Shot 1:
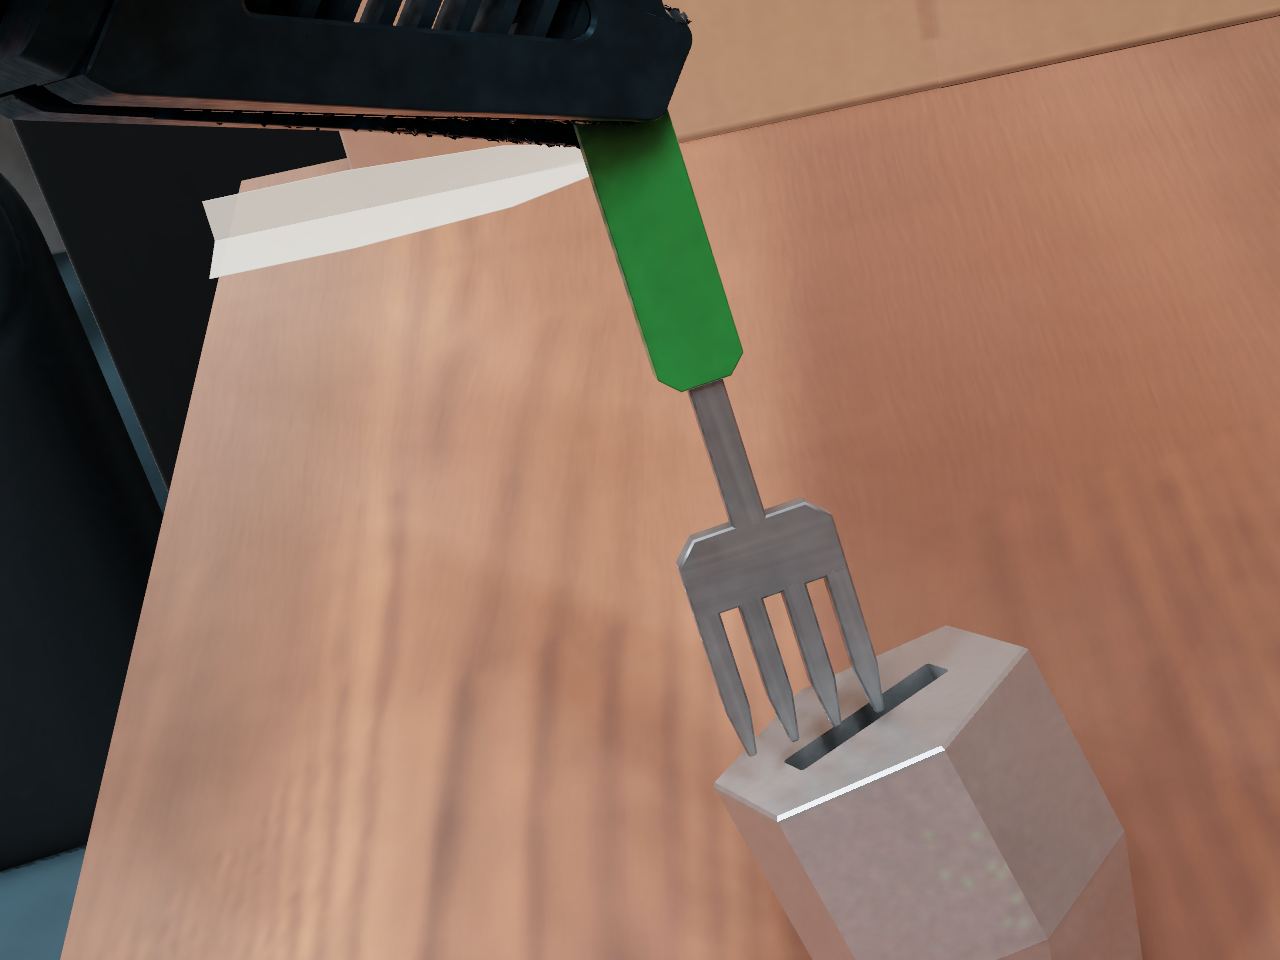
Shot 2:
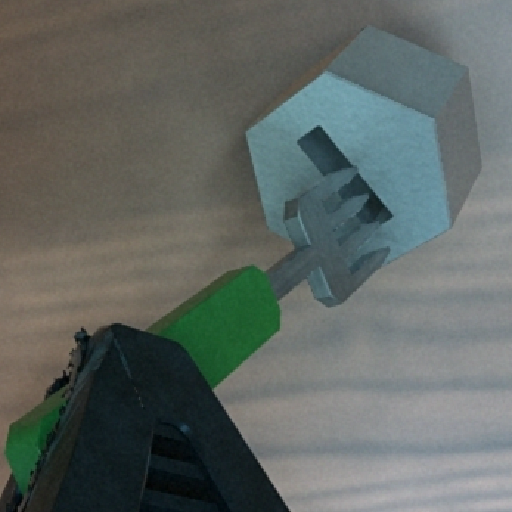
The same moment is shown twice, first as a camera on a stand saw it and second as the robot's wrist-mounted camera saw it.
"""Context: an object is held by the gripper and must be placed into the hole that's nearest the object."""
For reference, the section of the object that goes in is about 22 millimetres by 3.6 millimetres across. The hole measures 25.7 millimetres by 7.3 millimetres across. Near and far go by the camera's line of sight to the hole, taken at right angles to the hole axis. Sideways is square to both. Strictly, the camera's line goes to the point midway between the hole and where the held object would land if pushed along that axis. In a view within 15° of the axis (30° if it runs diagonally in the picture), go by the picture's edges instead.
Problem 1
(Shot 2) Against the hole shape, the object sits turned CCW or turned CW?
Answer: CW
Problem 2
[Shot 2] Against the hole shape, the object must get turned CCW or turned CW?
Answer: CCW
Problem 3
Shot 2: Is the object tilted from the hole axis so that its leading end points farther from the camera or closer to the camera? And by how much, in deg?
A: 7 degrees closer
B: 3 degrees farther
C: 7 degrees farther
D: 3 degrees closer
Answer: C
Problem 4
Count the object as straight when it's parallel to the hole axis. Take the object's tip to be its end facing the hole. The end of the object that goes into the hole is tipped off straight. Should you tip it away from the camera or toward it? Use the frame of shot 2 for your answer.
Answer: toward
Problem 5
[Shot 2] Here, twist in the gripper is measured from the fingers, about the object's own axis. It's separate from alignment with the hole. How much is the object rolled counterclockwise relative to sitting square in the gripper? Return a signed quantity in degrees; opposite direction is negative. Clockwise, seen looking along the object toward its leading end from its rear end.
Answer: -20
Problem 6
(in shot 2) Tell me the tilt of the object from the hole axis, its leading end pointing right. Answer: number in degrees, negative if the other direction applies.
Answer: 8
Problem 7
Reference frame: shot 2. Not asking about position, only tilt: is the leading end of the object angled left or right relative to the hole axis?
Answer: right
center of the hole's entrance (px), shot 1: (865, 715)
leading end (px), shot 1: (814, 730)
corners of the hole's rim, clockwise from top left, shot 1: (782, 761), (927, 662), (949, 670), (802, 771)
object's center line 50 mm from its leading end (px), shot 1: (707, 394)
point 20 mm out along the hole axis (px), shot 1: (799, 595)
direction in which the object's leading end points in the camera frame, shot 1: [0.30, 0.92, 0.24]
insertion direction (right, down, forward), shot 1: [0.48, 0.85, 0.22]
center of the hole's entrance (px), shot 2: (344, 179)
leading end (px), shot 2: (366, 210)
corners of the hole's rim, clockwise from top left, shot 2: (295, 141), (319, 124), (394, 216), (369, 232)
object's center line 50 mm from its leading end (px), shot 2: (264, 291)
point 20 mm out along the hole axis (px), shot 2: (313, 221)
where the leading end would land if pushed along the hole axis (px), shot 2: (370, 204)
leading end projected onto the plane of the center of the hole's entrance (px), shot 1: (824, 747)
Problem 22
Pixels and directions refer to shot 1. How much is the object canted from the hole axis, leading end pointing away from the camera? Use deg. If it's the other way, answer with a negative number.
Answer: 1
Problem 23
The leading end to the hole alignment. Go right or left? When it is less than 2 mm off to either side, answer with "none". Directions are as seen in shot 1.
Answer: right
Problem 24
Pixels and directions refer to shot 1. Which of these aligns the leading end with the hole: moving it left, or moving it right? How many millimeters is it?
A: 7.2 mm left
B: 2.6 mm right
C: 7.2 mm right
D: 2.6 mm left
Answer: C
